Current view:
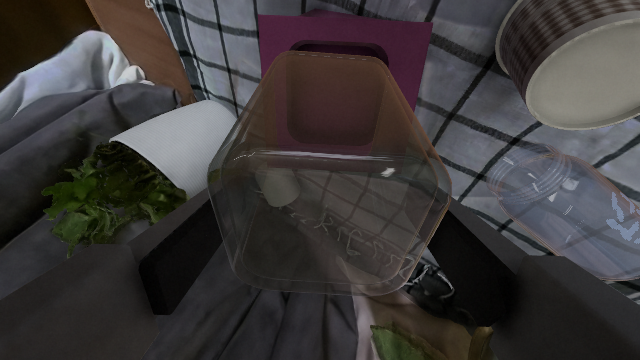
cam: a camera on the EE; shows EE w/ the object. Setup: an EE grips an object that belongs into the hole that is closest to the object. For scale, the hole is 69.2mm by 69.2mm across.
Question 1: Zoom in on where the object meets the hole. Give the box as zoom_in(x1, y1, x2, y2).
zoom_in(190, 0, 500, 310)
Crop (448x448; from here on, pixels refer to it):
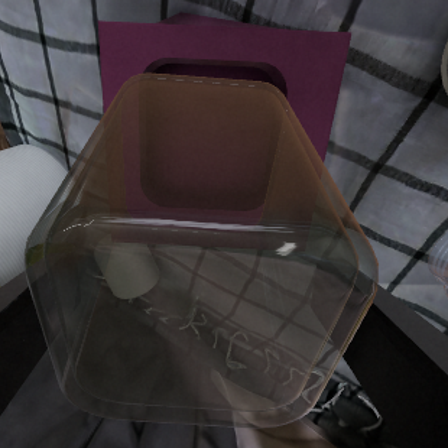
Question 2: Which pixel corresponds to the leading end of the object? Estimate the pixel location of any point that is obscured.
[197, 165]
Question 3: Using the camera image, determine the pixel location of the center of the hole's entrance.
[209, 141]
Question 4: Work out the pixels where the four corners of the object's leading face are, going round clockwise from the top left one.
[112, 69], [296, 83], [260, 237], [123, 227]
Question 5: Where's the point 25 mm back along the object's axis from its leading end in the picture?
[196, 193]
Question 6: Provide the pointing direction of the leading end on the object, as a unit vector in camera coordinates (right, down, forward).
[0.03, -0.61, 0.79]
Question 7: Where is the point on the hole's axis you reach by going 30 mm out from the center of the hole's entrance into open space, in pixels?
[211, 149]
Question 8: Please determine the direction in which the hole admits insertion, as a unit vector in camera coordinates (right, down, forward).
[0.03, -0.43, 0.90]
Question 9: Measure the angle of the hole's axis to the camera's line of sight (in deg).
6
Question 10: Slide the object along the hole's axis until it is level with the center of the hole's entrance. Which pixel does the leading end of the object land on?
[197, 153]
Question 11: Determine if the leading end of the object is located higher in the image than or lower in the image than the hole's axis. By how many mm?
5.7 mm lower
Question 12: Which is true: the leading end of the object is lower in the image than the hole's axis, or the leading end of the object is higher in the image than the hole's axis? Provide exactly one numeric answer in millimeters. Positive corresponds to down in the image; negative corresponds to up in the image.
5.7
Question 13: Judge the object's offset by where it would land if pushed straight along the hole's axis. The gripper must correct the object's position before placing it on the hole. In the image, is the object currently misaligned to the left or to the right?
To the left
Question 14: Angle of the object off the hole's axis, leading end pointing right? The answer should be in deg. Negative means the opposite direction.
1
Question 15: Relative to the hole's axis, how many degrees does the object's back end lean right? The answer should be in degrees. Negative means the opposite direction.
-1
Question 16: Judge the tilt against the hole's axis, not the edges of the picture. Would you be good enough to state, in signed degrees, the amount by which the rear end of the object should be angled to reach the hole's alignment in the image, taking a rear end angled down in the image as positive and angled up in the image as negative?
-12°
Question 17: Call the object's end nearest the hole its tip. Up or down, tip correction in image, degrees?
Down 12°
